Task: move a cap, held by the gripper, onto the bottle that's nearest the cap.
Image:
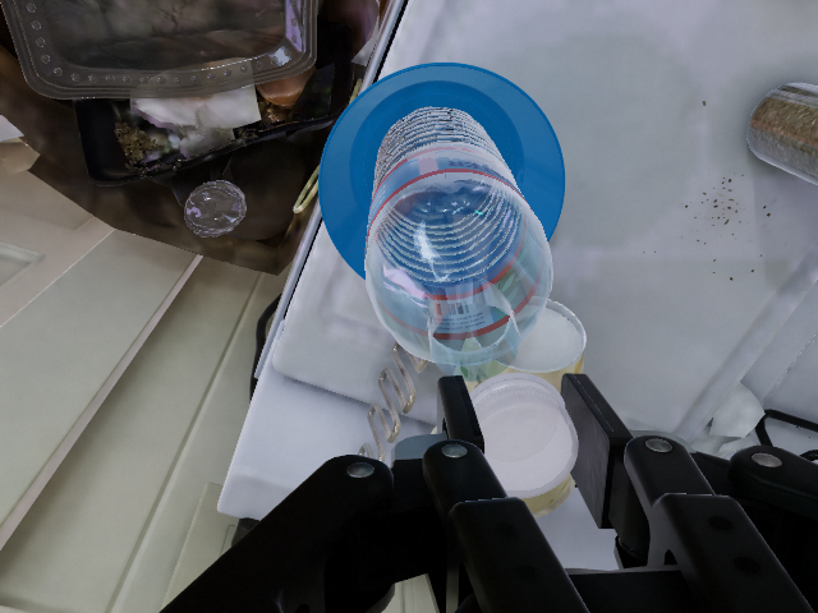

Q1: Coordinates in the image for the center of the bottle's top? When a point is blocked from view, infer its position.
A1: (475, 344)
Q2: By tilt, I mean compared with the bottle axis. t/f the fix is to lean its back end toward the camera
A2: false
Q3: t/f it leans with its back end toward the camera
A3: true
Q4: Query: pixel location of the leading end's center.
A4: (512, 422)
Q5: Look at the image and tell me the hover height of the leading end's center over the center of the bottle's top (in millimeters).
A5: 15.1
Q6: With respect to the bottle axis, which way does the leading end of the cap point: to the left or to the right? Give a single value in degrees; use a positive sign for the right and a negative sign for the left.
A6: -2
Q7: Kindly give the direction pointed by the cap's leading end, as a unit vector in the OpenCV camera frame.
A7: [-0.03, -0.33, 0.94]
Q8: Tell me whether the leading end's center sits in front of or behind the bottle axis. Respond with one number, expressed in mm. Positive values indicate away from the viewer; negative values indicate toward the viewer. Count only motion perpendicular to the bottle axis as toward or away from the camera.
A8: 16.4
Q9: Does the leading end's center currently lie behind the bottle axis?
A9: yes
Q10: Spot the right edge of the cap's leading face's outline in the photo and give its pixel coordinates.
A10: (566, 407)
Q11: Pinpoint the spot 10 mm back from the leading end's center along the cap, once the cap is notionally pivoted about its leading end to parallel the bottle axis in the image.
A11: (519, 446)
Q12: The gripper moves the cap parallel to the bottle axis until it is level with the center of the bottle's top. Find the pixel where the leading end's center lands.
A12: (503, 389)
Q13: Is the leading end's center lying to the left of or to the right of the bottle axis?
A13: right
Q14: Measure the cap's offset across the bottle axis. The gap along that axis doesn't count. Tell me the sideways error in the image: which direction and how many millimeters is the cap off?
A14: Right, 4.1 mm
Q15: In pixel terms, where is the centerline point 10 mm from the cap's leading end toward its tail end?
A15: (519, 442)
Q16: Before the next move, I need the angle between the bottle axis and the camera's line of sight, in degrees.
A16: 30
